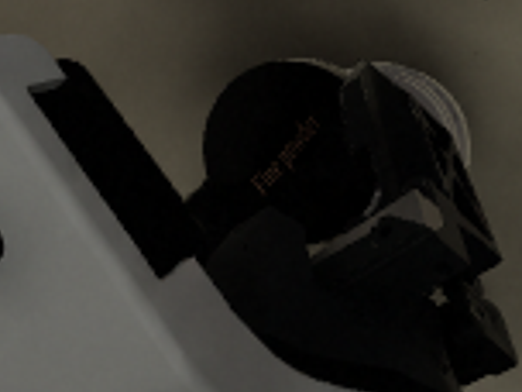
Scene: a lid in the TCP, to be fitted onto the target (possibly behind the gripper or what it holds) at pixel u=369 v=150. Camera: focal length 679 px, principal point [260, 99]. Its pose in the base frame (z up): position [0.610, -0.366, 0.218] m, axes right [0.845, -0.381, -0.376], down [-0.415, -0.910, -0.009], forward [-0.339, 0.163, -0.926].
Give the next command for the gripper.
Swing the lid's rear end 6.5° up in the image, pivoting on its leading end. Shift the lid 0.005 m down in the image and 0.019 m closer to the camera. Then push it straight on.
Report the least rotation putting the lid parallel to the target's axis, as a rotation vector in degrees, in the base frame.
[-6, 2, 0]
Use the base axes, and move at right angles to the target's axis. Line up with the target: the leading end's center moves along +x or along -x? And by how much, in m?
+x, 0.017 m
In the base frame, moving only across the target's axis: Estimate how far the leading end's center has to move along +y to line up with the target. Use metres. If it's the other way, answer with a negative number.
-0.009
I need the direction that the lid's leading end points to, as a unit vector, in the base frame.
[0.03, 0.11, -0.99]
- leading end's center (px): [299, 147]
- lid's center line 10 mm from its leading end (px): [288, 153]
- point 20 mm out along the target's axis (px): [352, 155]
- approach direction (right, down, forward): [0.38, 0.01, 0.93]
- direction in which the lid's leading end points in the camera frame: [0.36, -0.10, 0.93]
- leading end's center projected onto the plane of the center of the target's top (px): [306, 146]
